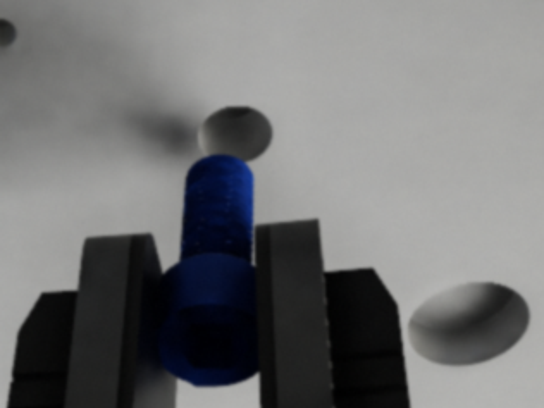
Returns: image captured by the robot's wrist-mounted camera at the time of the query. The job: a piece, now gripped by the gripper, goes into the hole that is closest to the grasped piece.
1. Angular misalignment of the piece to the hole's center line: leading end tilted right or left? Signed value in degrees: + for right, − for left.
5.2
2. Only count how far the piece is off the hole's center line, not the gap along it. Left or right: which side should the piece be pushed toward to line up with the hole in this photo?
right
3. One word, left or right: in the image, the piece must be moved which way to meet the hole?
right
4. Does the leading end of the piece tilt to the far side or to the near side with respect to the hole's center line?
far side
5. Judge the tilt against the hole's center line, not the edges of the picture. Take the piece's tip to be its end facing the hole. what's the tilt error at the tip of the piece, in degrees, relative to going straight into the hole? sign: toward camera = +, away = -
-2.3°
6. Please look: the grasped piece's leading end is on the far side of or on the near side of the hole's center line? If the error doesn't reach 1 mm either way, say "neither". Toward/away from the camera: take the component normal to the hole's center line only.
far side
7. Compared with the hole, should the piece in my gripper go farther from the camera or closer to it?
It should go closer to the camera.
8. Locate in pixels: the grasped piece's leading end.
[219, 180]
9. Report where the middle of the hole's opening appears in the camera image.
[235, 136]
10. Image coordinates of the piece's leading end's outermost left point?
[185, 182]
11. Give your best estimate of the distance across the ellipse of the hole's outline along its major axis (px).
72 px
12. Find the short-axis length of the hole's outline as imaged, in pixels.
56 px
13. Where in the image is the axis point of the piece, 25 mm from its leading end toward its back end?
[213, 325]
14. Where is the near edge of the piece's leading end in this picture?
[216, 152]
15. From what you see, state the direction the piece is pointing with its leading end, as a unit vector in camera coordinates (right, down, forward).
[0.06, -0.67, 0.74]
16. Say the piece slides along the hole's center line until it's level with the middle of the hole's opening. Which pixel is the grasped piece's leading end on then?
[216, 148]
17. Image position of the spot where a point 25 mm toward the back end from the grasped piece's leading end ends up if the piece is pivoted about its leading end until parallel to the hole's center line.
[235, 330]
